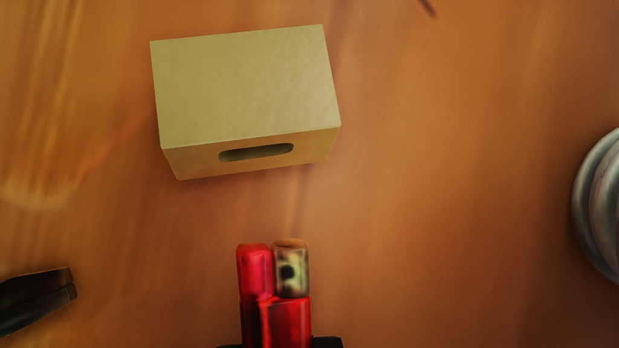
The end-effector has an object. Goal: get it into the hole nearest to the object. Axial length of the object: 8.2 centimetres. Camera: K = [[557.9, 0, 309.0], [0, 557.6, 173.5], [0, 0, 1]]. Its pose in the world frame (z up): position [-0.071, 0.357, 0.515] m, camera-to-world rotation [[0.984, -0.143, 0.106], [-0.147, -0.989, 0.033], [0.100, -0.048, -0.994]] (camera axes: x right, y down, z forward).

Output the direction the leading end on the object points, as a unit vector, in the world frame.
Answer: [0.09, 0.97, 0.23]
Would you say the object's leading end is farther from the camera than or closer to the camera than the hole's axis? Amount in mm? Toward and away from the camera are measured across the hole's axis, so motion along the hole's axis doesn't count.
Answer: 0 mm
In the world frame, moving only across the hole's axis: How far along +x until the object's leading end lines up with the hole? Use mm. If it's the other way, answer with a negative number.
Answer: -1
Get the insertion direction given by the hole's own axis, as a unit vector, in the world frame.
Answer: [0.00, 0.98, -0.21]
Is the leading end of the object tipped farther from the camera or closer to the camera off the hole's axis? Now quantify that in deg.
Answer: Closer, 26 degrees
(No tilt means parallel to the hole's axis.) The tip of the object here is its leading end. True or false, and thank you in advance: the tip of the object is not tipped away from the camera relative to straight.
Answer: True
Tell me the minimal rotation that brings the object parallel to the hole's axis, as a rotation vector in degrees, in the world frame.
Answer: [-26, 1, 5]
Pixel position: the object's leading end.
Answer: (271, 243)
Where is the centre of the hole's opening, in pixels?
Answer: (256, 152)
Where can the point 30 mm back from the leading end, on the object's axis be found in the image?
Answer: (276, 338)
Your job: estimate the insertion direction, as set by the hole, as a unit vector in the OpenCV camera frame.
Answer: [-0.17, -0.96, 0.24]
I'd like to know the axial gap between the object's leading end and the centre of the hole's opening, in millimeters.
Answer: 28 mm
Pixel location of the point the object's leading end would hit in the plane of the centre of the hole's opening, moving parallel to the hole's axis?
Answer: (258, 152)
